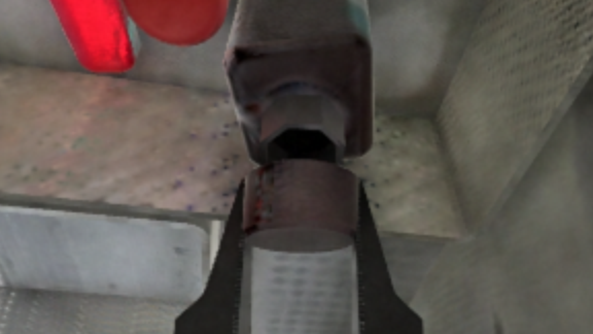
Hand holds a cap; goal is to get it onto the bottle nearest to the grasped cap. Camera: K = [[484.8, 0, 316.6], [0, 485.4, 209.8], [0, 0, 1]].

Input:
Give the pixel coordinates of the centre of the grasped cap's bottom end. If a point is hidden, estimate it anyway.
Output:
(302, 180)

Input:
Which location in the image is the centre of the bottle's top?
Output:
(302, 157)

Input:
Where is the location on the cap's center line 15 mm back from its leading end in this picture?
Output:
(301, 241)

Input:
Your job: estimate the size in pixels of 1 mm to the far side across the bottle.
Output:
3.0

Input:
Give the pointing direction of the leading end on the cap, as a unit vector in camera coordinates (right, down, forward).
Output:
[0.01, -0.96, 0.29]

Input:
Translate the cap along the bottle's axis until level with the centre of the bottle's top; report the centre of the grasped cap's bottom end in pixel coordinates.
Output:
(302, 157)

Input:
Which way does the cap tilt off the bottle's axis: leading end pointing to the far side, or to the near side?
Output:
Near side
